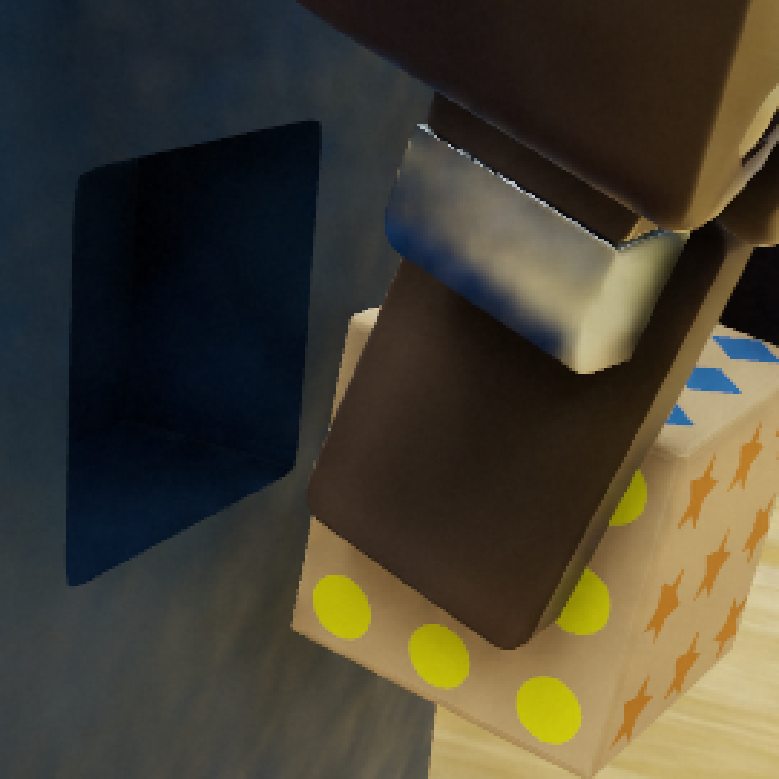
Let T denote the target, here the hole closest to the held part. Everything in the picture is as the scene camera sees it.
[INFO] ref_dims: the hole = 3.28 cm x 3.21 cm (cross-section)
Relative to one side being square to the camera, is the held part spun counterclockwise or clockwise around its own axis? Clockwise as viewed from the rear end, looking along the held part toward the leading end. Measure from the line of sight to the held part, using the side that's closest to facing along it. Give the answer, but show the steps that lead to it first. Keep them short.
Across its leading end, its midline runs from [374, 570] to [439, 272]
Square to the camera, that would run from [335, 579] to [475, 275]
So it's rolled about 27° counterclockwise
=> counterclockwise
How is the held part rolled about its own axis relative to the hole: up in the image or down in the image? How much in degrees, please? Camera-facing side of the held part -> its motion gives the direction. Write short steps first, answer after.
Across its leading end, its midline runs from [374, 570] to [439, 272]
Matched to the hole, that would run from [373, 571] to [440, 271]
So it's rolled about 1° down in the image
=> 1° down
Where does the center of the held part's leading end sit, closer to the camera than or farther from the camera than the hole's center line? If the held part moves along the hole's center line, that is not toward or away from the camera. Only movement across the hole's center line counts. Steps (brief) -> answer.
Leading end at [405, 426], hole at [200, 340]
Gap along the axis ≈ 8.9 mm
Pushed straight in, it lands at [318, 403]
Its miss has a component of 129.6 px farther from the camera
Scale that way ≈ 5.92 px/mm
Offset = 129.6 / 5.92 = 21.9 mm
=> farther
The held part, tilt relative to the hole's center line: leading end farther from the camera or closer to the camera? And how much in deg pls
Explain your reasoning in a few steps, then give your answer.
If it were straight, the held part would be seen about 65° from end-on
It's seen about 65° from end-on
Its rear end leans 65 - 65 = 0°
=> 0°
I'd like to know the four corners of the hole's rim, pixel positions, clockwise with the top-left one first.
[74, 170], [323, 116], [296, 470], [61, 596]
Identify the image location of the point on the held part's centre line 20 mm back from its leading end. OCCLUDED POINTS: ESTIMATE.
[600, 515]
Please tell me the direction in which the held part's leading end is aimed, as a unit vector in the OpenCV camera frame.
[-0.85, -0.37, 0.36]
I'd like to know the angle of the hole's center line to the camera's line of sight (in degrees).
58
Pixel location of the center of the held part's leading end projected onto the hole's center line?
[297, 366]
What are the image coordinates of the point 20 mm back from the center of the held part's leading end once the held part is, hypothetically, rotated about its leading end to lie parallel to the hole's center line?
[612, 483]
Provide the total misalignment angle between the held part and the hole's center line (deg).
8
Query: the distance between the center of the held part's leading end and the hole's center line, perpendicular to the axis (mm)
22.0
